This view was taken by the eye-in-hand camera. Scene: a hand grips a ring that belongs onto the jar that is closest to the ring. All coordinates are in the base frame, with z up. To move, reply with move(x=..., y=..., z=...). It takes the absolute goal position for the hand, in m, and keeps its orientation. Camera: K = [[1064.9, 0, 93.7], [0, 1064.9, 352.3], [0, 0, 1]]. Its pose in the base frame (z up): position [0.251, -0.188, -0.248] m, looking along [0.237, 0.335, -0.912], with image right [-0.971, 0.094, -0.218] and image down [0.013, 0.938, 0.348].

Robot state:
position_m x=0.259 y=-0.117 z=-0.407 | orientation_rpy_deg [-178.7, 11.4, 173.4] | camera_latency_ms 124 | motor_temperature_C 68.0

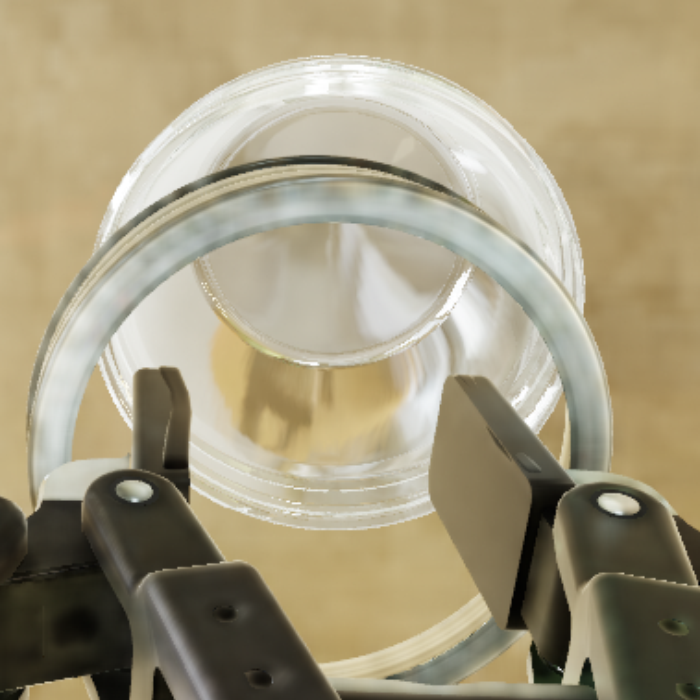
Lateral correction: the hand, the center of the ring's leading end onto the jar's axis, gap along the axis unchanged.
move(x=0.255, y=-0.129, z=-0.407)

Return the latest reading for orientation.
[-178.7, 11.4, 173.4]
